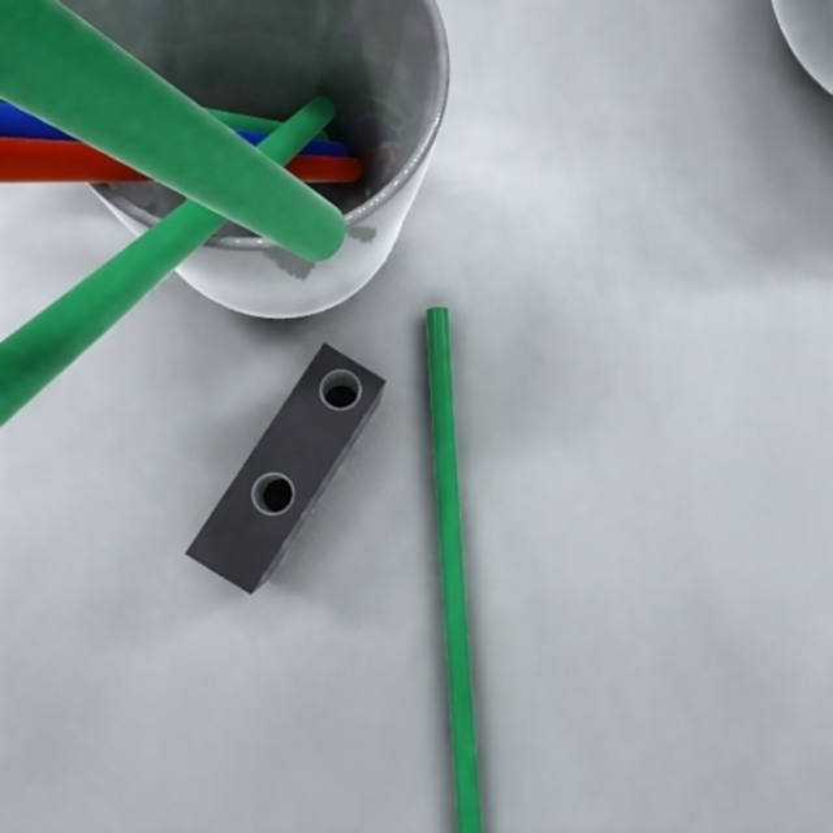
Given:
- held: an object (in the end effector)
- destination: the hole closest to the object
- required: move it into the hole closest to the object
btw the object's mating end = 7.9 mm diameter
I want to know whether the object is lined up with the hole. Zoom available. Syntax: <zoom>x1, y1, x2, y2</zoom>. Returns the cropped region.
<zoom>70, 20, 500, 450</zoom>
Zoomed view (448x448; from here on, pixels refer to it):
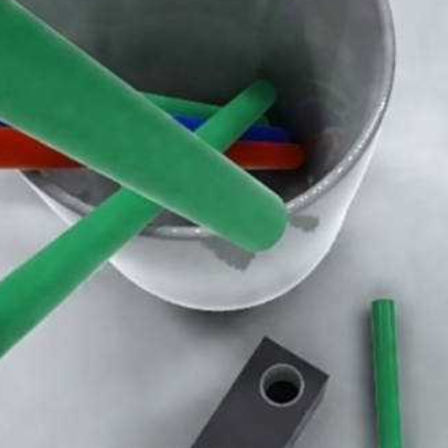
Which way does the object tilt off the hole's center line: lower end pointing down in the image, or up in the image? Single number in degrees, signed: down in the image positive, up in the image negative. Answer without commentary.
-5
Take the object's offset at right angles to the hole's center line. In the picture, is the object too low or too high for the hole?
It's too high in the picture.
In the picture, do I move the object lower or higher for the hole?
Move it lower in the picture.
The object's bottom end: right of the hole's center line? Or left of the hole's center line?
left
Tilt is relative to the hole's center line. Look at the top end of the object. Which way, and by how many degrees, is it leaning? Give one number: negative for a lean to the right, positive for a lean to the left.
+25°
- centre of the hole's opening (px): (281, 385)
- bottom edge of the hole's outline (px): (281, 404)
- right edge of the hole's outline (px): (301, 385)
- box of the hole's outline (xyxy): [262, 366, 301, 404]
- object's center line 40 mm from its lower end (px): (17, 69)
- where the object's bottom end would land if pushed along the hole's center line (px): (274, 382)
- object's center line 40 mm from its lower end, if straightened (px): (239, 4)
